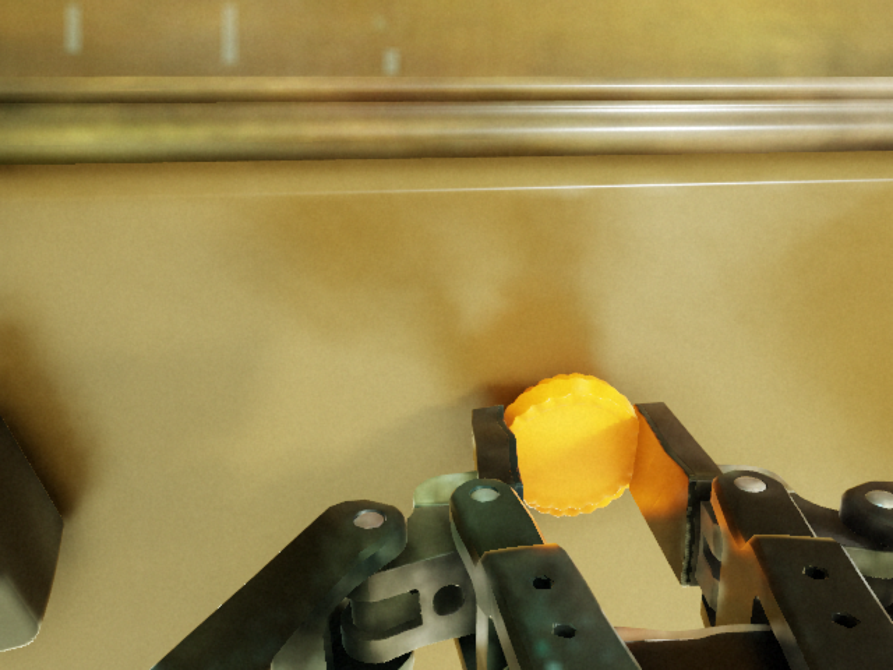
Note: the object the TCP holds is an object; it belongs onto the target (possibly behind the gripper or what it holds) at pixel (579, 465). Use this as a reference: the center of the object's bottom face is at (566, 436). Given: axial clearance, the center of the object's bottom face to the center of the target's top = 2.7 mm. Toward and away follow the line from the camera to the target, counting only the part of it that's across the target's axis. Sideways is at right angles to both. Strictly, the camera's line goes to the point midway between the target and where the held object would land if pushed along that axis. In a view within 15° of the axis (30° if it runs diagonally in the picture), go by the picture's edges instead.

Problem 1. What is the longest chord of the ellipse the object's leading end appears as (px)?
144 px
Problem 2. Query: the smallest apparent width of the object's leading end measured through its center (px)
111 px
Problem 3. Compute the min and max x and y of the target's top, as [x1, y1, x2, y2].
[512, 408, 645, 516]
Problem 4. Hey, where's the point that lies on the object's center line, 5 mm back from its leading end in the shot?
(569, 450)
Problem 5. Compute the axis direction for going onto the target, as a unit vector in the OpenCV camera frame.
[-0.16, -0.48, 0.86]
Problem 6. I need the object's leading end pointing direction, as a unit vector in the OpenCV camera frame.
[-0.03, -0.51, 0.86]
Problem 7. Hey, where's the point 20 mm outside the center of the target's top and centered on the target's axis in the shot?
(608, 524)
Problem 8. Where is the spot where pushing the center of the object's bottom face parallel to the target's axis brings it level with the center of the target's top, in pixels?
(562, 429)
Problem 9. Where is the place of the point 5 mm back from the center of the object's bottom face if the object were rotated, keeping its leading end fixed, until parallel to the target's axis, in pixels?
(572, 450)
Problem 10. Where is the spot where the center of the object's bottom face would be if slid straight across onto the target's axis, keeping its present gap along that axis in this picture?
(583, 472)
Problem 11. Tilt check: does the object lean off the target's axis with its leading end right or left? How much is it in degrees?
Right, 7°
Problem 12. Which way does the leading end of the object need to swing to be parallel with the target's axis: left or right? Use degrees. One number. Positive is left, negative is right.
7
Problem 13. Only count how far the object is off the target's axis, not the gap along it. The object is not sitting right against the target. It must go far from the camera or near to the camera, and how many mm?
Far from the camera, by 11.9 mm.
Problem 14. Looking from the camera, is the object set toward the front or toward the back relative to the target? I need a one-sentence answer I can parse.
It is set toward the front.
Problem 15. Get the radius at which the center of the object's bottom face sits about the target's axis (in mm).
11.9 mm
